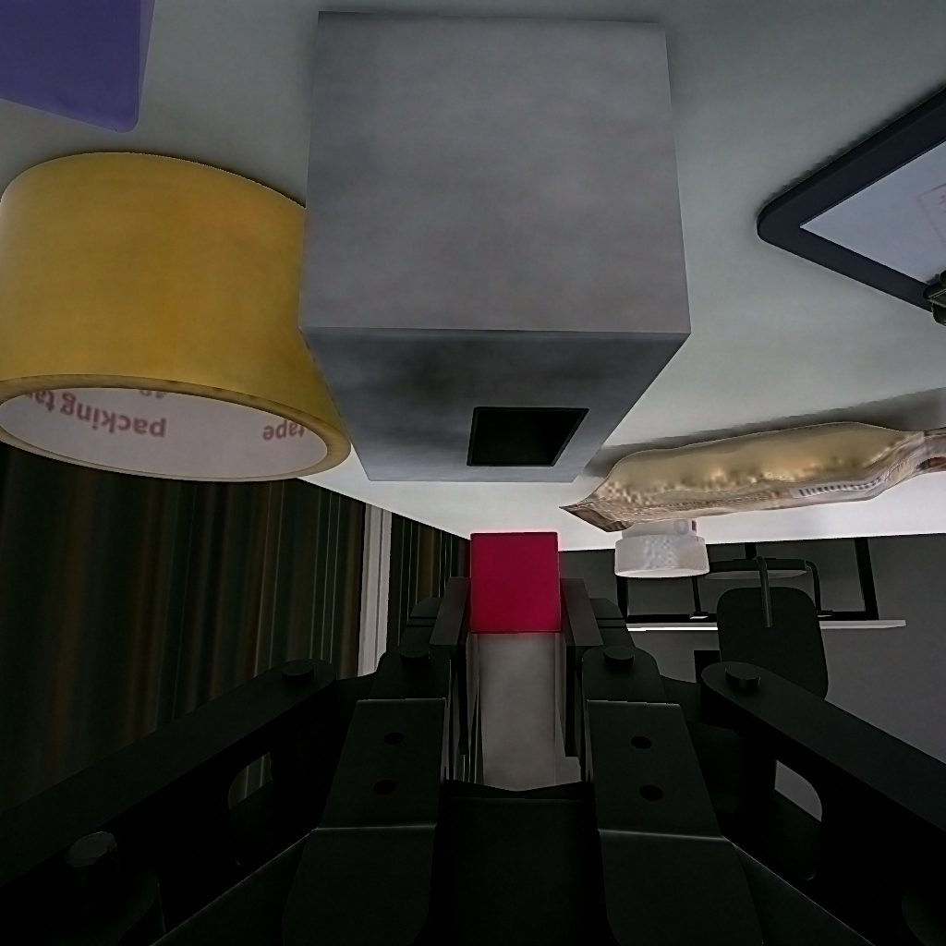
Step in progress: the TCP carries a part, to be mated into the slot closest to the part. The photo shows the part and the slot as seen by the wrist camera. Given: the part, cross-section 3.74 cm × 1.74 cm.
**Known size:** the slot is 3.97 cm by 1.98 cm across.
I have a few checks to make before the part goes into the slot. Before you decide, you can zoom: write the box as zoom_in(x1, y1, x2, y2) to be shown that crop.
zoom_in(340, 310, 870, 840)
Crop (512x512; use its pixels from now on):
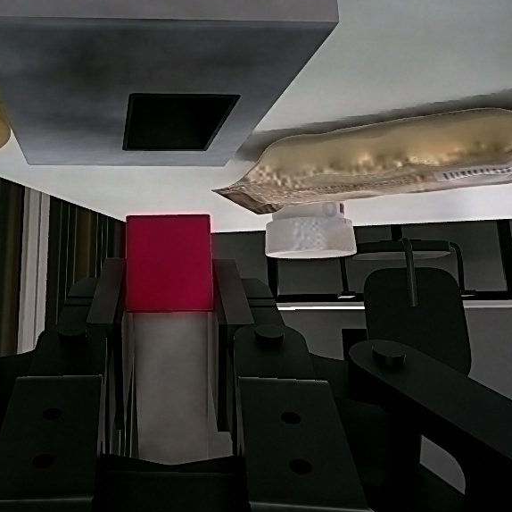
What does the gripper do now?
Roll the part 5.9° clockwise, as seen from its rear end. Shift the part 2 mm right and 10 mm towards the camera. Then slide it straight in.
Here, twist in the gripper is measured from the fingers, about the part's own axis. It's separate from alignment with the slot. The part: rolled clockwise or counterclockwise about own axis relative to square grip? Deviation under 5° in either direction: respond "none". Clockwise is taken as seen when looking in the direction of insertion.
none
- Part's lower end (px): (168, 225)
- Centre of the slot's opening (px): (173, 126)
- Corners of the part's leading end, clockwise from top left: (125, 215), (210, 213), (201, 233), (134, 234)
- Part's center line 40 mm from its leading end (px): (172, 407)
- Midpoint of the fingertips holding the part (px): (169, 308)
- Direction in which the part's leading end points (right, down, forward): [-0.01, -0.97, 0.22]
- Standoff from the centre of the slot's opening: 21 mm
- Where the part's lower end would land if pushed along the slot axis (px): (166, 138)
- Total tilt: 1.2°
